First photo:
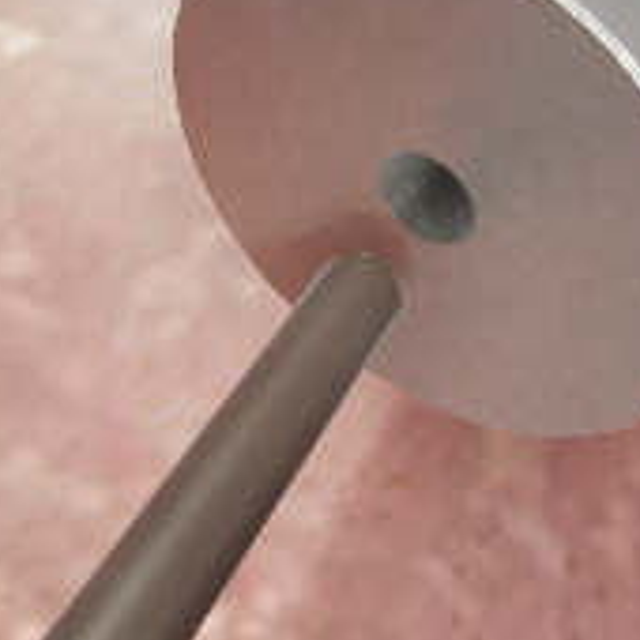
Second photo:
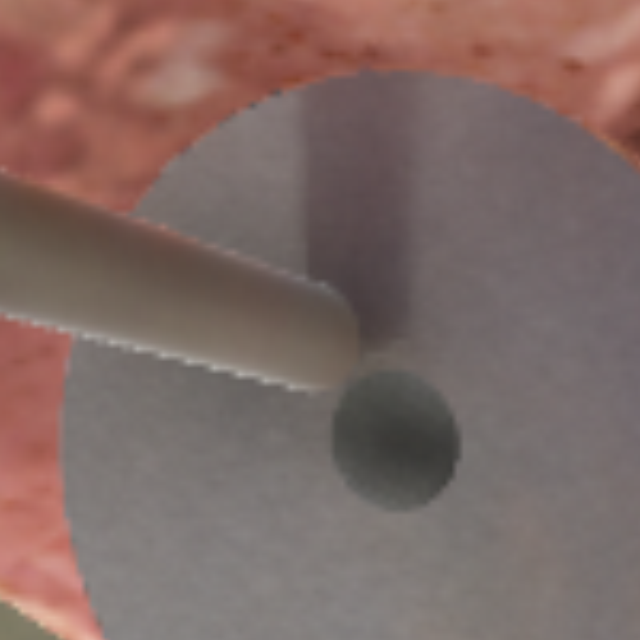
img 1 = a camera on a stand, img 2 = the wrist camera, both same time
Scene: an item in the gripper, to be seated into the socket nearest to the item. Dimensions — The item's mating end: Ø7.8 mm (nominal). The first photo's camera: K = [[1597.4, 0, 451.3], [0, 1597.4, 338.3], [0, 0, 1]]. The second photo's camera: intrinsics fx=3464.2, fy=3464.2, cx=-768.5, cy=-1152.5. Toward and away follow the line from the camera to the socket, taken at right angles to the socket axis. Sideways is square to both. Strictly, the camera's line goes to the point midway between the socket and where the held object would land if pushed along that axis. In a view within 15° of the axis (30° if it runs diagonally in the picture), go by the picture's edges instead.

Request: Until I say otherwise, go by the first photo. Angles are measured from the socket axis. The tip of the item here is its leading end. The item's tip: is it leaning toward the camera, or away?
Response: away
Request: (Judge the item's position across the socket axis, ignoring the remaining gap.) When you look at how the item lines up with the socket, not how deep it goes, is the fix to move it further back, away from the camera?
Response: No
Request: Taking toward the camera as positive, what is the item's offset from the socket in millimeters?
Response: -6 mm
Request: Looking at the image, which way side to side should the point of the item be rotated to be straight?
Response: Right
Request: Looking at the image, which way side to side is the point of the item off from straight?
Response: Left
